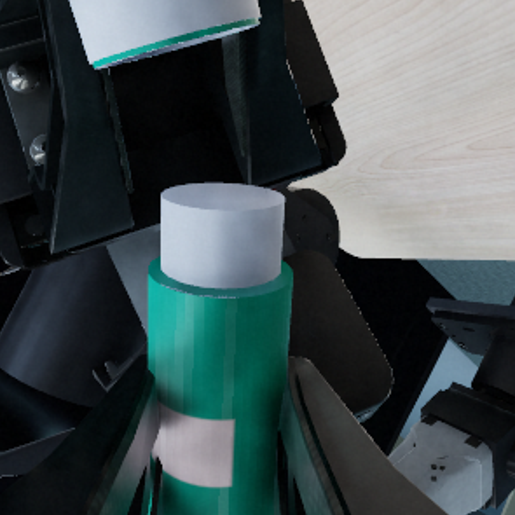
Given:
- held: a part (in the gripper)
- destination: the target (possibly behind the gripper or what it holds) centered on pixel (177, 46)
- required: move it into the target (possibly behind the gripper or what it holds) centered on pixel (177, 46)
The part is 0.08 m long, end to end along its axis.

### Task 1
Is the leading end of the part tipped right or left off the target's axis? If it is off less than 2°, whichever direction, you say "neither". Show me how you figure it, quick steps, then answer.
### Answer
Leading end at (223, 195)
50 mm back along its center line: (214, 463)
If it were straight, that would be at (291, 449)
The difference has a component of 77.8 px left
At about 5.46 px/mm, that's 77.8 / 5.46 = 14.2 mm
Its back end leans asin(14.2 / 50) = 16° that way, so its leading end points right
Answer: Right

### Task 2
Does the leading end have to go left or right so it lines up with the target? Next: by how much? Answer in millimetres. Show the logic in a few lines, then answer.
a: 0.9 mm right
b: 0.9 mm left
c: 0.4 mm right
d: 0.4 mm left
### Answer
Leading end at (223, 195), target at (177, 46)
Gap along the axis ≈ 23.9 mm
Pushed straight in, it lands at (183, 46)
Its miss has a component of 6.1 px right
Scale that way ≈ 6.86 px/mm
Offset = 6.1 / 6.86 = 0.9 mm
Answer: b

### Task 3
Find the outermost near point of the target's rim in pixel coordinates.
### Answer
(175, 44)

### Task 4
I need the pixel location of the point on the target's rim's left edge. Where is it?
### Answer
(104, 66)

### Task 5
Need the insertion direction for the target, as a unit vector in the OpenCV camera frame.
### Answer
[-0.25, -0.93, -0.25]

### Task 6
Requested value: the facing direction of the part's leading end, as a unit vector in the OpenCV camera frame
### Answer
[0.03, -0.97, -0.23]
